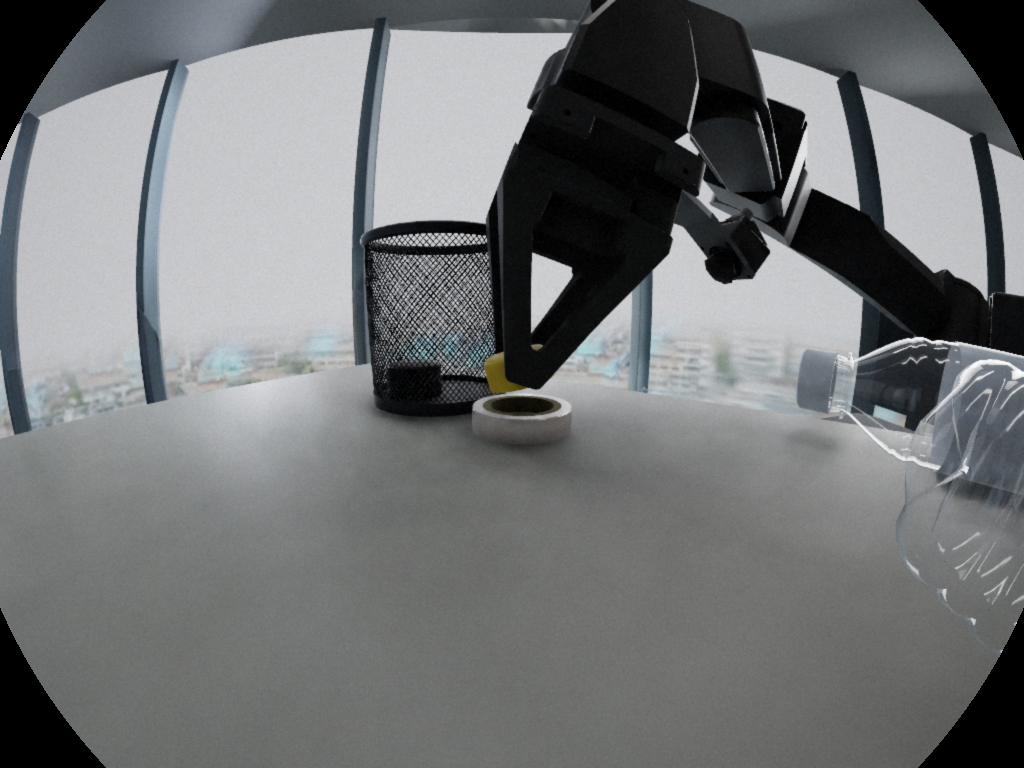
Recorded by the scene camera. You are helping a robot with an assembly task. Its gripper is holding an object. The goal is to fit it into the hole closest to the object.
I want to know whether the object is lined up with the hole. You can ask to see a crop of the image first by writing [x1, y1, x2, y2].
[460, 330, 590, 460]
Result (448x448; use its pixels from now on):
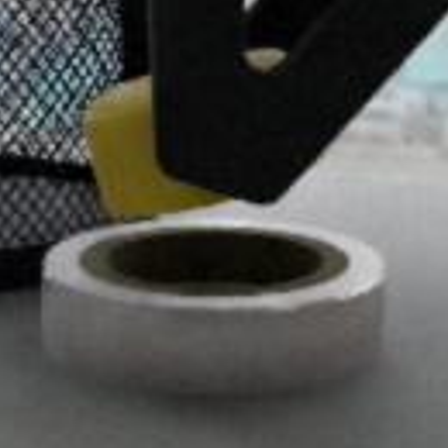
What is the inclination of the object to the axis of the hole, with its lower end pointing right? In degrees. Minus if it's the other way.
15
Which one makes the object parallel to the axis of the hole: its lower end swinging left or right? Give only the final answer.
left
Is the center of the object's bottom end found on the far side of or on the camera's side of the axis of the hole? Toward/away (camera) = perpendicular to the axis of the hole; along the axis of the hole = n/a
camera's side
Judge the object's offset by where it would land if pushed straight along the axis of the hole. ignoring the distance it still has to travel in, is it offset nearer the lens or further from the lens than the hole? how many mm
nearer the lens, 11.8 mm
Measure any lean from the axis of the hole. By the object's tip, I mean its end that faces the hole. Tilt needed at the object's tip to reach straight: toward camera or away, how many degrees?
Toward, 2°
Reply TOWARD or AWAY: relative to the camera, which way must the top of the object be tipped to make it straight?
AWAY
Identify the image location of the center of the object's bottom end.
[214, 176]
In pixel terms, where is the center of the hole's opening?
[213, 257]
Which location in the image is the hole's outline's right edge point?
[323, 258]
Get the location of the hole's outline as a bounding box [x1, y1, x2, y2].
[104, 231, 324, 289]
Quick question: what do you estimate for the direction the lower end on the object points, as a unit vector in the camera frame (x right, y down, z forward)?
[0.25, 0.94, 0.23]
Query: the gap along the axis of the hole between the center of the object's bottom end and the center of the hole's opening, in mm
13.8
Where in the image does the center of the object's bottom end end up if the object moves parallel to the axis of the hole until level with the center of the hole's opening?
[213, 281]
